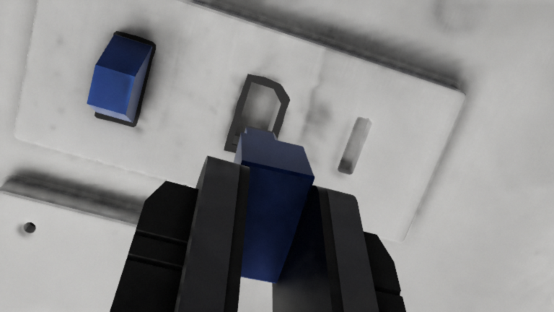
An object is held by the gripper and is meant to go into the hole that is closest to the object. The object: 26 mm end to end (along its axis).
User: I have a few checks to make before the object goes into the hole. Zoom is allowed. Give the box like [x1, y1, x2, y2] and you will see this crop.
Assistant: [150, 0, 370, 220]
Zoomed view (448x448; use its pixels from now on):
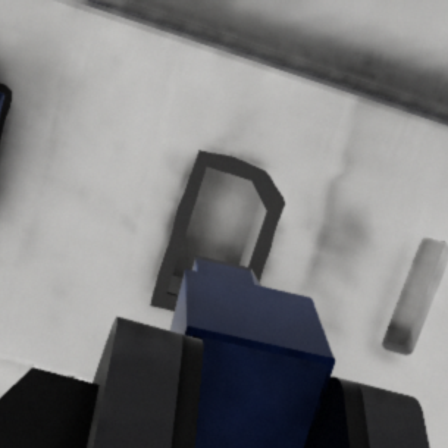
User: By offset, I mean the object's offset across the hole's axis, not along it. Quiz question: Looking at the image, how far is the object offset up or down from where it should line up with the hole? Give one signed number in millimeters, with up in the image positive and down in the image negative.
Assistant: -2.0 mm
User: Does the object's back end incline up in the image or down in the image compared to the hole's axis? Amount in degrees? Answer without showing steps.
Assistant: down, 2°
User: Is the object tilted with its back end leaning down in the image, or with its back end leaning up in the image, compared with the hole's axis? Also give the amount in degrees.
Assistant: down, 2°
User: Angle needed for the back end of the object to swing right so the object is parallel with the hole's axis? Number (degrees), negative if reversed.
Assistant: 0
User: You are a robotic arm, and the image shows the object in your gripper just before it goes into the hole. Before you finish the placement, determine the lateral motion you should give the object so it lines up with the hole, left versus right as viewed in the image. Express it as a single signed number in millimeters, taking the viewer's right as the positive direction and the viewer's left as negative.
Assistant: +1.8 mm
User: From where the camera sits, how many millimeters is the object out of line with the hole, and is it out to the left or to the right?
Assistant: 1.8 mm, to the left
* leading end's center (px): (217, 343)
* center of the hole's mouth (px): (220, 241)
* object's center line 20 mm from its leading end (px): (226, 430)
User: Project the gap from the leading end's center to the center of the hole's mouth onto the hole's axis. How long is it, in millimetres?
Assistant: Unclear when looking along the axis: roughly 24 to 39 mm. A side view would settle it.
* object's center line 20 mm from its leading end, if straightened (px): (226, 421)
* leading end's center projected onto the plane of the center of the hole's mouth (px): (207, 256)
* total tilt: 2°
